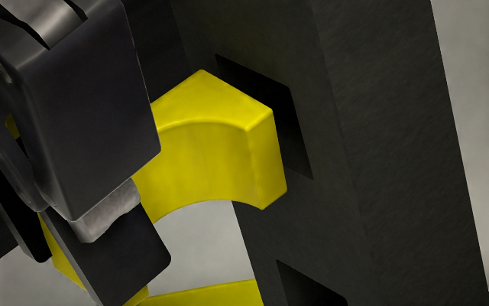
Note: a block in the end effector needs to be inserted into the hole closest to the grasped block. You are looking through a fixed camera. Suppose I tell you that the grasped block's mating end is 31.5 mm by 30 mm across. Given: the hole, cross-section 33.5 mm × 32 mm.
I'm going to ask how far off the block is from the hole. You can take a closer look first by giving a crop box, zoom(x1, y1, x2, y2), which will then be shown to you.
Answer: zoom(70, 0, 370, 300)
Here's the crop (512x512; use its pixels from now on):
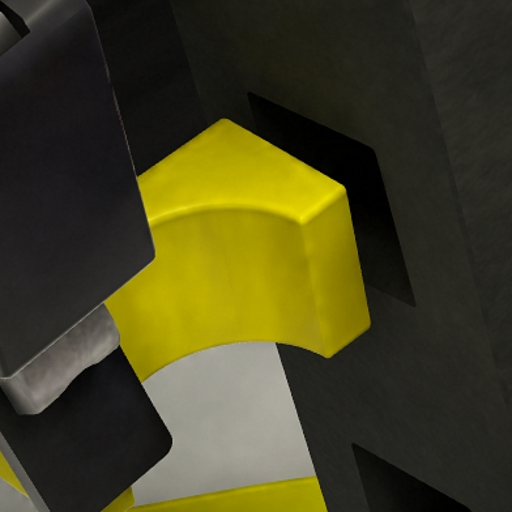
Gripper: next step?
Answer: Twist the block 6.3° counterclockwise, as seen from its back end. Then guide it straight in.
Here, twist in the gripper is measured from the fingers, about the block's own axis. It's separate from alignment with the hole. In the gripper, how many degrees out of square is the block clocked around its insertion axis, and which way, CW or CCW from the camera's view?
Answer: 12.5° CW
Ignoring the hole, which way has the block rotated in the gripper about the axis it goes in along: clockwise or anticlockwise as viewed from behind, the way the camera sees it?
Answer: clockwise
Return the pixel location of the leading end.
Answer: (299, 221)
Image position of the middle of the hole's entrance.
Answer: (330, 199)
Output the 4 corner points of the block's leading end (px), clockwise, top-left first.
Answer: (222, 109), (349, 185), (376, 332), (253, 254)
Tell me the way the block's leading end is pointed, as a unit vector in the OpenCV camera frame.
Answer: [0.73, -0.54, 0.43]
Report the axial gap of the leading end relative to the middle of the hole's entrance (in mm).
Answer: 6.4
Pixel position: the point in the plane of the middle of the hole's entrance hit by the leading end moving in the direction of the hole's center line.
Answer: (328, 199)
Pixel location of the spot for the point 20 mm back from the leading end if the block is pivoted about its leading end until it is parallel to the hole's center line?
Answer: (205, 290)
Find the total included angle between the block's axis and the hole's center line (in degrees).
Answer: 0.9
